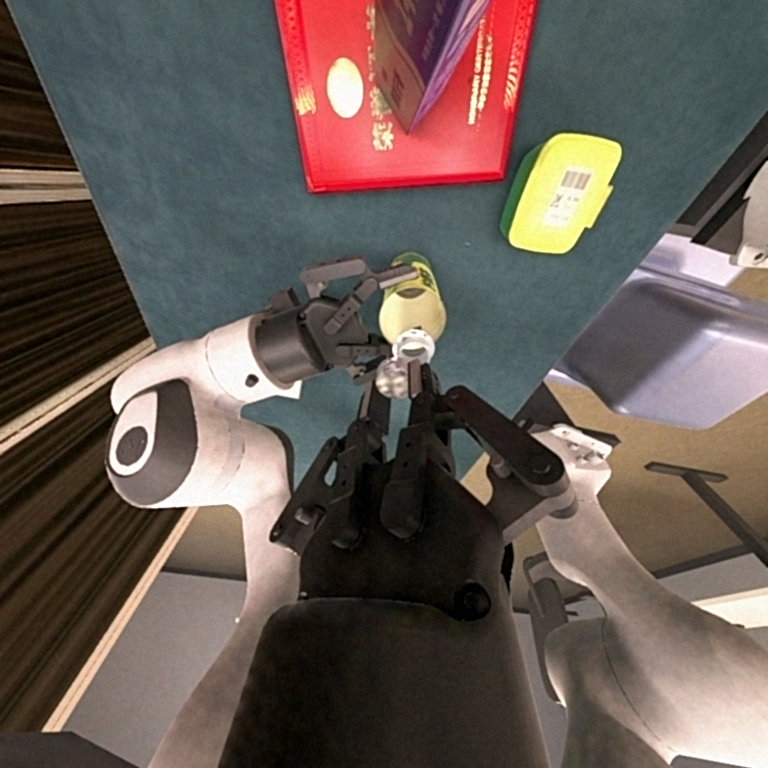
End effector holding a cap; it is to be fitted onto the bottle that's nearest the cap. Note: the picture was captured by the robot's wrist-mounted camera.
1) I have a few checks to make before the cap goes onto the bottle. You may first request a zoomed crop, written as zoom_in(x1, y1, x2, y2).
zoom_in(340, 310, 460, 430)
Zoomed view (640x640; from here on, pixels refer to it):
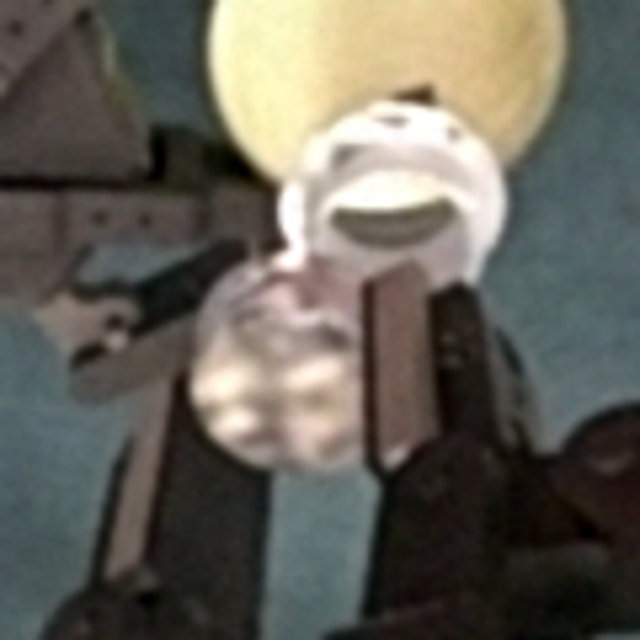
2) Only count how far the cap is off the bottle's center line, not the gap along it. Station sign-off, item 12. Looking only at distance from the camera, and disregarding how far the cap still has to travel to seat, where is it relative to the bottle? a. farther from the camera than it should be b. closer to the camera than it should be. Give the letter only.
a
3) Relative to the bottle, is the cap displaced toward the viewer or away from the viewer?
Away from the viewer
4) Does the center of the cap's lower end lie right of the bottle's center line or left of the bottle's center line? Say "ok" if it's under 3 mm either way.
Left
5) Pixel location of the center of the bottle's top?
[395, 251]
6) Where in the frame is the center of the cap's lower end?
[302, 339]
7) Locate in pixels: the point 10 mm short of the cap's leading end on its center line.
[298, 385]
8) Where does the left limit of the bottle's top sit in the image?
[304, 254]
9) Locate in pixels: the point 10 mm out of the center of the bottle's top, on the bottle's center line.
[398, 292]
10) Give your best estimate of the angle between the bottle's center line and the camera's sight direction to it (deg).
33
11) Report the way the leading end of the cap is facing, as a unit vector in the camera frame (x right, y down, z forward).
[0.09, -0.62, 0.78]
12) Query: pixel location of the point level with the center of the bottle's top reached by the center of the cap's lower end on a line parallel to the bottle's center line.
[303, 280]
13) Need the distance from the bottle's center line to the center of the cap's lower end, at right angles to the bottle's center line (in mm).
13.6
